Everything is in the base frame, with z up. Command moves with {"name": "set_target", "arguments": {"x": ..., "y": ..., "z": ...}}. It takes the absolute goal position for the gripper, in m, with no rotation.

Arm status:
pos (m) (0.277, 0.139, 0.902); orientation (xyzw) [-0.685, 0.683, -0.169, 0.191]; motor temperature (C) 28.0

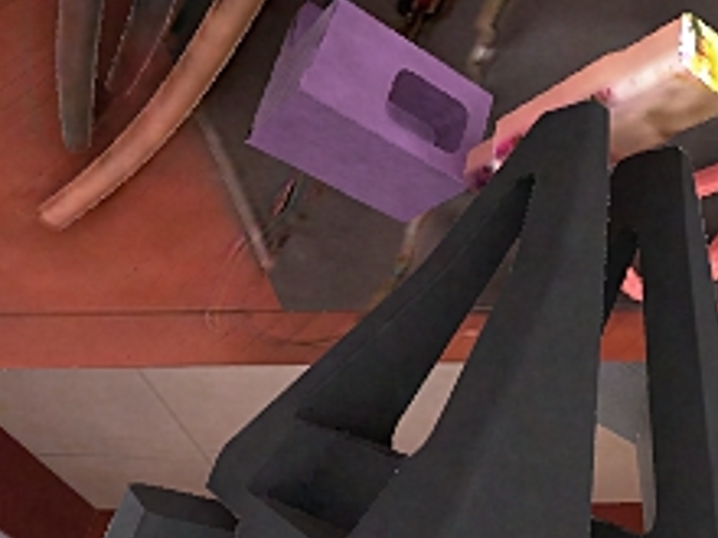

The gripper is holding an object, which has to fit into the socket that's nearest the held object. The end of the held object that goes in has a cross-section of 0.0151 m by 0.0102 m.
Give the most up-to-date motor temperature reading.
28.0 C
